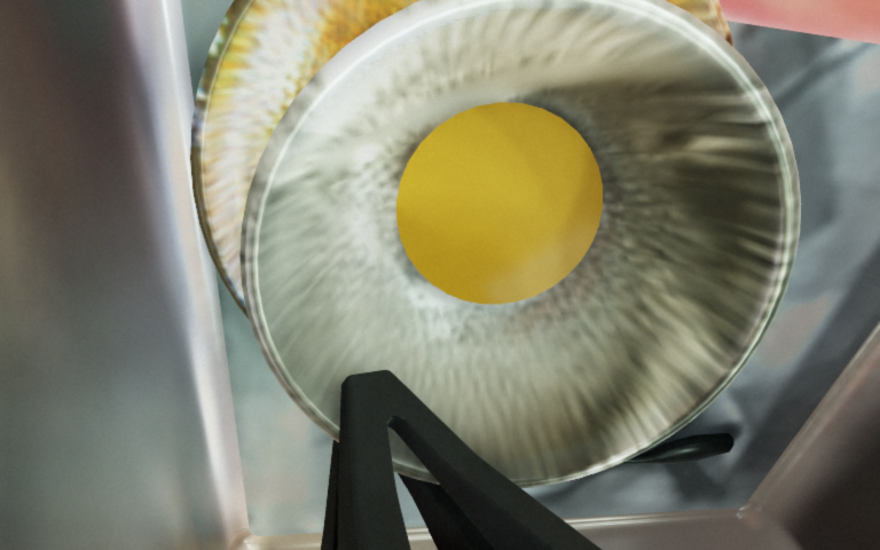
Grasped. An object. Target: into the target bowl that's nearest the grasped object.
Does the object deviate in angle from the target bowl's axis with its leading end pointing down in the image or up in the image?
down

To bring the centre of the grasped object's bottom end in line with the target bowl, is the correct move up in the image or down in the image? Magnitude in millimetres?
2.4 mm up

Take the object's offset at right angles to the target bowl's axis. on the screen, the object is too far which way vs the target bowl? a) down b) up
a

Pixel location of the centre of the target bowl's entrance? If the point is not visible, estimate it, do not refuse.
(484, 215)

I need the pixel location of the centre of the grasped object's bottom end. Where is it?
(488, 227)

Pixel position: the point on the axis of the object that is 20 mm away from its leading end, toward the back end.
(497, 250)

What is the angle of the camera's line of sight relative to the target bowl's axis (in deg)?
25
